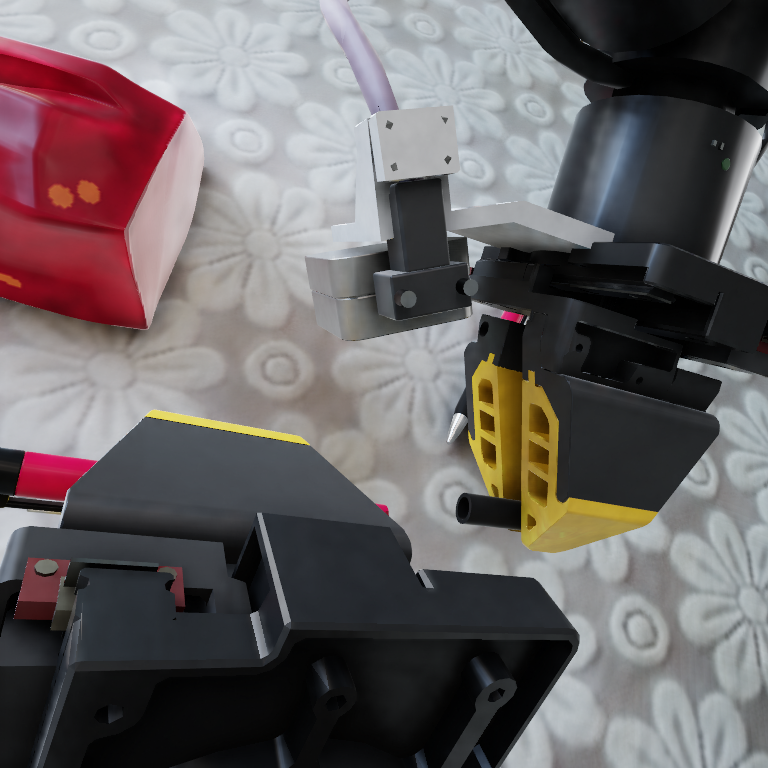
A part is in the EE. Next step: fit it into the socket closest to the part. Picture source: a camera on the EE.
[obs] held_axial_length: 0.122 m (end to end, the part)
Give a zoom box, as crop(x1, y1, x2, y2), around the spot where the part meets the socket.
crop(350, 420, 500, 570)
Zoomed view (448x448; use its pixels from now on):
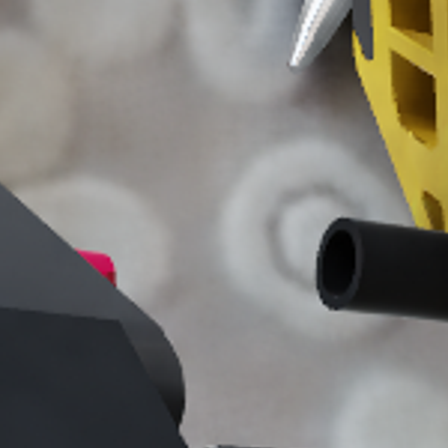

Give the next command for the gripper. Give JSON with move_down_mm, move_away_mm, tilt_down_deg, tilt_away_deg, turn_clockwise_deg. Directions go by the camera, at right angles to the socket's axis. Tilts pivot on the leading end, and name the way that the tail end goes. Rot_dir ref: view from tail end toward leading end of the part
{"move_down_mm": -5.9, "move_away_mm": 3.3, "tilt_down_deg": 0, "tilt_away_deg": 8, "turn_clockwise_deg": 0}
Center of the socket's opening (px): [338, 263]
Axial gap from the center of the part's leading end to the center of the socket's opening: 3.04 cm
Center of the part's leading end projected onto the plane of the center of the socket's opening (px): [348, 318]
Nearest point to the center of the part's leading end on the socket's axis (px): [92, 231]
